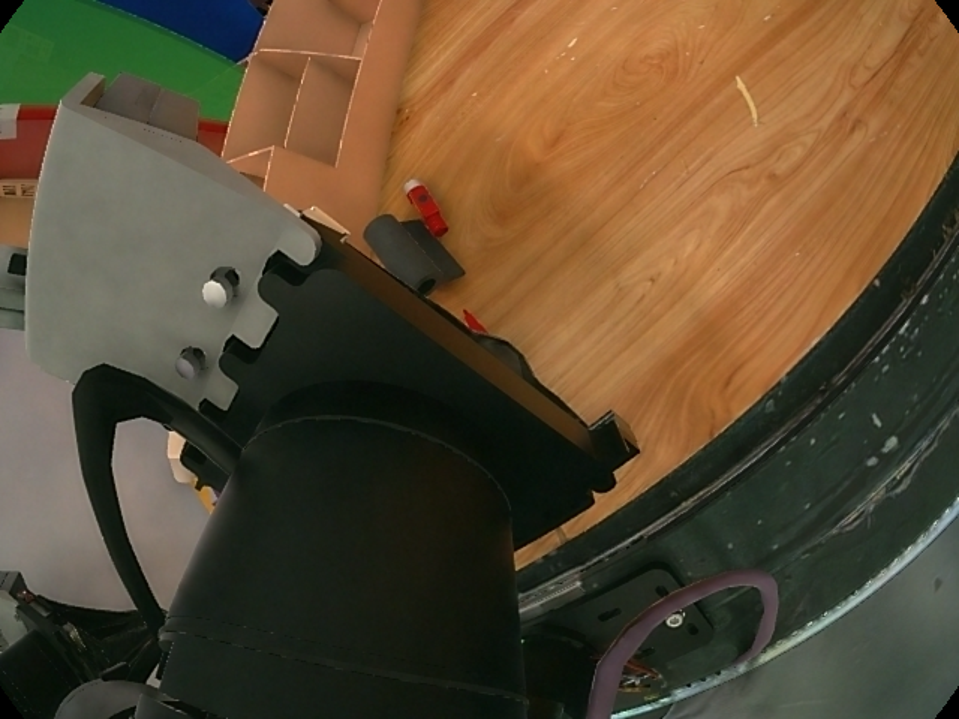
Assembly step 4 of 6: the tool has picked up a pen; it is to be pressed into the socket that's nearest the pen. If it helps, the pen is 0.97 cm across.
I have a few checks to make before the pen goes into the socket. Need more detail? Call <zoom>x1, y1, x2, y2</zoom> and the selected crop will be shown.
<zoom>390, 210, 540, 360</zoom>
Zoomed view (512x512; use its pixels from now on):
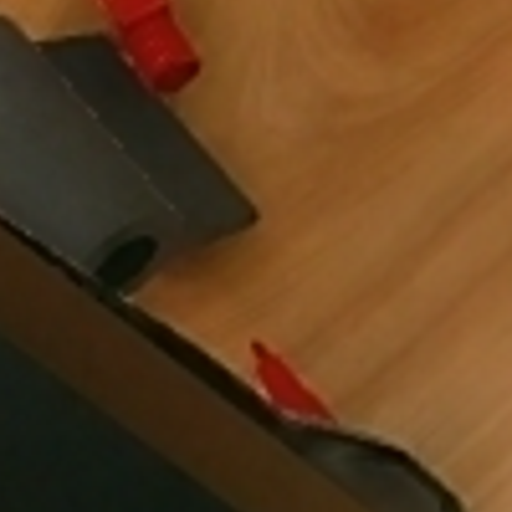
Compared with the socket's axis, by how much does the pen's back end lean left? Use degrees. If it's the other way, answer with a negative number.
6
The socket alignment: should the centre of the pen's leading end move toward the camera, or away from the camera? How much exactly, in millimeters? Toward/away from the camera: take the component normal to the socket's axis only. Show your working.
Leading end at (253, 340), socket at (125, 263)
Gap along the axis ≈ 23.7 mm
Pushed straight in, it lands at (161, 228)
Its miss has a component of 4.9 px toward the camera
Scale that way ≈ 2.8 px/mm
Offset = 4.9 / 2.8 = 1.8 mm
Final answer: Away, 1.8 mm
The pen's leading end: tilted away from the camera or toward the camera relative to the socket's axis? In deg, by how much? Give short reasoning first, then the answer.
If it were straight, the pen would be seen about 70° from end-on
It's seen about 55° from end-on
Its back end leans 70 - 55 = 15° toward the camera, so its leading end points away from the camera
Final answer: Away, 15 degrees
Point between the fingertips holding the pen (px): (311, 465)
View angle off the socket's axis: 65 degrees
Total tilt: 16 degrees
